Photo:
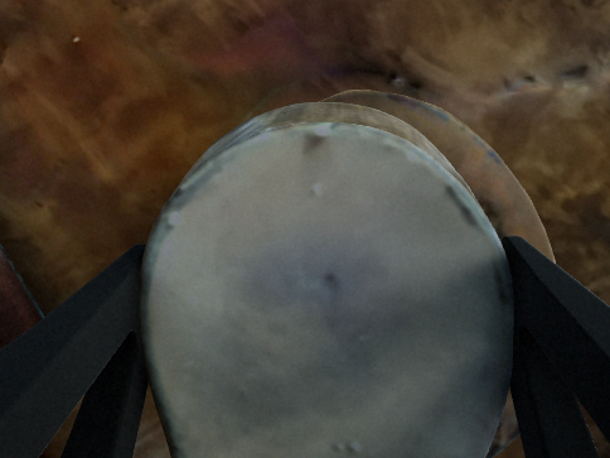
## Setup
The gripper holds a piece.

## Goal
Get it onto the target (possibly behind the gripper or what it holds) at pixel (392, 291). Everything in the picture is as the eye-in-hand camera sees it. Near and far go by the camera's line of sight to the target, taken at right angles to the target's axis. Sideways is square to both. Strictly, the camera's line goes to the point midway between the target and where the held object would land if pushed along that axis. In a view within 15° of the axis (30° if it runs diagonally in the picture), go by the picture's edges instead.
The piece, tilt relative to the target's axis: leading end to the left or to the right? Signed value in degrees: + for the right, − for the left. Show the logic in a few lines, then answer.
Leading end at (315, 297)
10 mm back along its center line: (314, 318)
If it were straight, that would be at (319, 316)
The difference has a component of 5.4 px to the left
At about 5.67 px/mm, that's 5.4 / 5.67 = 1.0 mm
Its rear end leans asin(1.0 / 10) = 6° that way, so its leading end points to the right
=> 6
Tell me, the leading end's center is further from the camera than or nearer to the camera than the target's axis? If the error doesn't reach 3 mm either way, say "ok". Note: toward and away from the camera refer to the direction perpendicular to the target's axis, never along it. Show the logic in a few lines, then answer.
Leading end at (315, 297), target at (392, 291)
Gap along the axis ≈ 3.9 mm
Pushed straight on, it lands at (314, 291)
Its miss has a component of 28.7 px nearer to the camera
Scale that way ≈ 4.95 px/mm
Offset = 28.7 / 4.95 = 5.8 mm
=> Nearer
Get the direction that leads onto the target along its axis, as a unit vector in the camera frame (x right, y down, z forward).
[-0.06, -0.01, 1.00]
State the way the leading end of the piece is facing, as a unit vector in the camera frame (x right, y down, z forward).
[0.03, -0.04, 1.00]
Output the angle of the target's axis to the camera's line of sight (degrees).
21 deg
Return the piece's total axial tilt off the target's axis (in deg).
6 deg
